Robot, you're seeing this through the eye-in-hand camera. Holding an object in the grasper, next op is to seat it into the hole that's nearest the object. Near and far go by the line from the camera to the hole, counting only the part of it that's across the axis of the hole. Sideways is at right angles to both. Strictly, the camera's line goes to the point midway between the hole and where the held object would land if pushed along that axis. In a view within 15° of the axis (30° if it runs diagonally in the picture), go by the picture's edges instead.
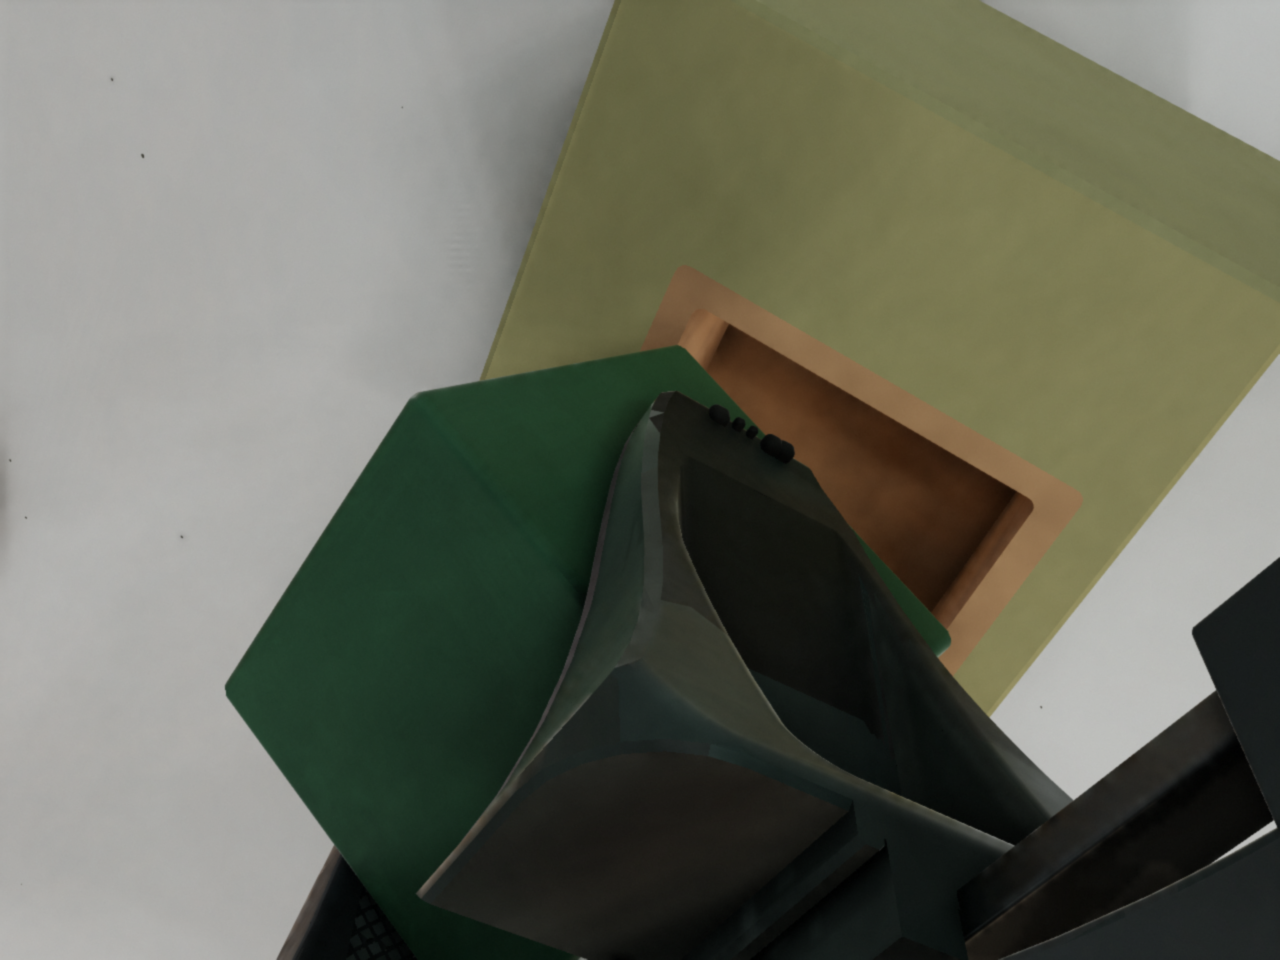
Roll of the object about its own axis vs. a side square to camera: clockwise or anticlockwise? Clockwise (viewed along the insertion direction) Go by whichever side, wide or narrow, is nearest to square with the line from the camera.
anticlockwise
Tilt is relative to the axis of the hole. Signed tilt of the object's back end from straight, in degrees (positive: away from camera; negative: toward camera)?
-8°
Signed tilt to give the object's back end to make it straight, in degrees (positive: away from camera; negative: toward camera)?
+8°
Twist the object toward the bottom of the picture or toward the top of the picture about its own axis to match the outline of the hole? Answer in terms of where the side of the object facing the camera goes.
up
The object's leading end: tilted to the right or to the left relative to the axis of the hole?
right
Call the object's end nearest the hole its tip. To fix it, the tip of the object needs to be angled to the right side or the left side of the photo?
It needs to be angled to the left side.
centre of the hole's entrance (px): (783, 539)
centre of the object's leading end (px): (700, 609)
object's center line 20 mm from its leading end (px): (611, 654)
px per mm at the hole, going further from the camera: 5.8
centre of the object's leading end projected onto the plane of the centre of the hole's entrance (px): (755, 532)
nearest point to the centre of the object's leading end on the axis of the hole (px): (730, 618)
